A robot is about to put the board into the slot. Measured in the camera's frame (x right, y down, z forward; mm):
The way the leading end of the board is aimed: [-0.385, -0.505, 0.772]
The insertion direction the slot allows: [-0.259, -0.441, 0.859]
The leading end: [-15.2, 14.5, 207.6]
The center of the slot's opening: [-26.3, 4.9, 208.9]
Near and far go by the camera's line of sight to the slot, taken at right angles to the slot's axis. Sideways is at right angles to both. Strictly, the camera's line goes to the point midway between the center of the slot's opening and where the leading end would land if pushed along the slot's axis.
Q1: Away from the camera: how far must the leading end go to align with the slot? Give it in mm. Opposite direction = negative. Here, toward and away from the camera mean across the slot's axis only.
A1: -10.0

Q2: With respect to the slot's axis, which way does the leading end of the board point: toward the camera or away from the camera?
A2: toward

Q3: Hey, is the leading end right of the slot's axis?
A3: yes

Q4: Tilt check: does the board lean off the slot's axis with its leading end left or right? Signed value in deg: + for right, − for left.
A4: -6
